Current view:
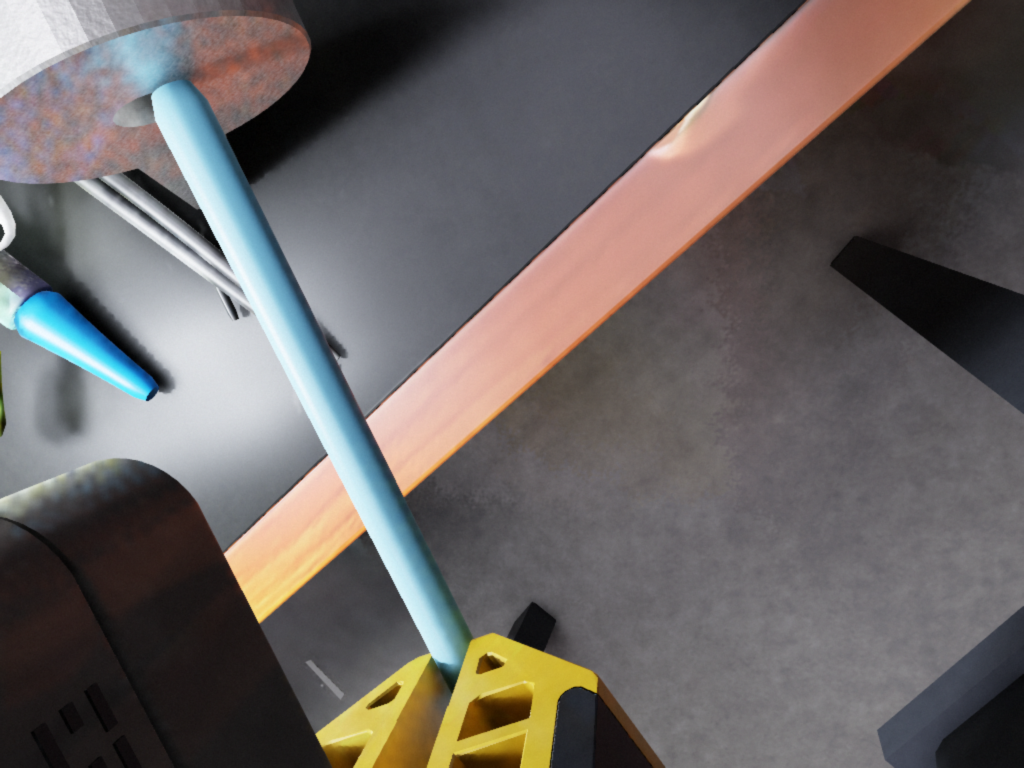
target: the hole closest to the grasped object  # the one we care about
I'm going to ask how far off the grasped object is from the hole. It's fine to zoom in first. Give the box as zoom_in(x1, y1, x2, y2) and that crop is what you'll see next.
zoom_in(30, 0, 360, 330)
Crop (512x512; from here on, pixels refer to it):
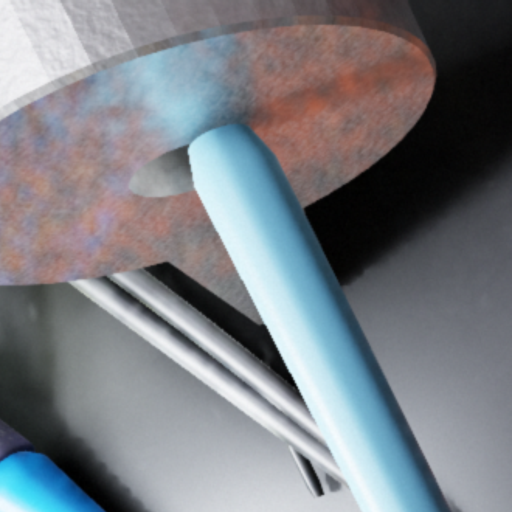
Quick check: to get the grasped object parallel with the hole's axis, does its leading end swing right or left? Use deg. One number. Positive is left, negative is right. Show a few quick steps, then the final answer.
Leading end at (220, 140)
30 mm back along its center line: (350, 398)
If it were straight, that would be at (346, 400)
The difference has a component of 4.1 px right
At about 9.44 px/mm, that's 4.1 / 9.44 = 0.4 mm
Its back end leans asin(0.4 / 30) = 1° that way, so its leading end points left
=> -1
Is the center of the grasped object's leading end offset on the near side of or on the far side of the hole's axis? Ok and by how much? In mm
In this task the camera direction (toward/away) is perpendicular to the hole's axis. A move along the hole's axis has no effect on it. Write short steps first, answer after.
Leading end at (220, 140), hole at (190, 168)
Gap along the axis ≈ 0.9 mm
Pushed straight in, it lands at (216, 132)
Its miss has a component of 25.4 px to the near side
Scale that way ≈ 3.54 px/mm
Offset = 25.4 / 3.54 = 7.2 mm
=> near side, 7.2 mm
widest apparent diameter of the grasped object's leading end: 74 px
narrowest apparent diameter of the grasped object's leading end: 28 px
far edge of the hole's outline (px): (200, 187)
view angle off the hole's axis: 70 degrees
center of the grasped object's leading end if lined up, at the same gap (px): (193, 176)
